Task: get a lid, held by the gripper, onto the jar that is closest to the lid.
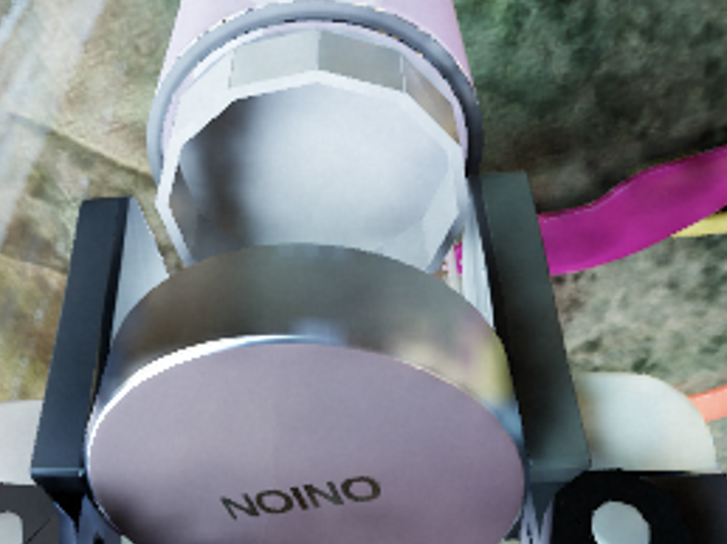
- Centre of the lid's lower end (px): (305, 395)
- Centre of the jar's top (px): (311, 208)
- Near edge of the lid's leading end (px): (308, 241)
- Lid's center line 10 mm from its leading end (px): (302, 472)
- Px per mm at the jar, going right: 8.3
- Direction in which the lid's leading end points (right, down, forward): [0.08, -0.64, 0.77]
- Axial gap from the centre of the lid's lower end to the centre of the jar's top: 20.7 mm
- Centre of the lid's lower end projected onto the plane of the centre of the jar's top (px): (307, 265)

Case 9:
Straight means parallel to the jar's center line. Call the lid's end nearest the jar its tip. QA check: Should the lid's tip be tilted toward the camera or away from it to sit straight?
The tip should be tilted 3° toward the camera.

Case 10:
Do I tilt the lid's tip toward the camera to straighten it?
Yes.

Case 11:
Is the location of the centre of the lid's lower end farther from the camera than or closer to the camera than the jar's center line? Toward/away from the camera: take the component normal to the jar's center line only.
Farther

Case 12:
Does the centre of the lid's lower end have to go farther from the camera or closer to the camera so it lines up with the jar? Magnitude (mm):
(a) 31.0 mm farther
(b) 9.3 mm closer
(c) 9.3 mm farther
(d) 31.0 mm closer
b

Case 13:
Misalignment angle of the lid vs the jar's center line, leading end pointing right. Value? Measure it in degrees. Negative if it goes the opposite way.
1

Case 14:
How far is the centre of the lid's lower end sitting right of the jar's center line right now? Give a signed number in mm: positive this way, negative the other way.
-0.3
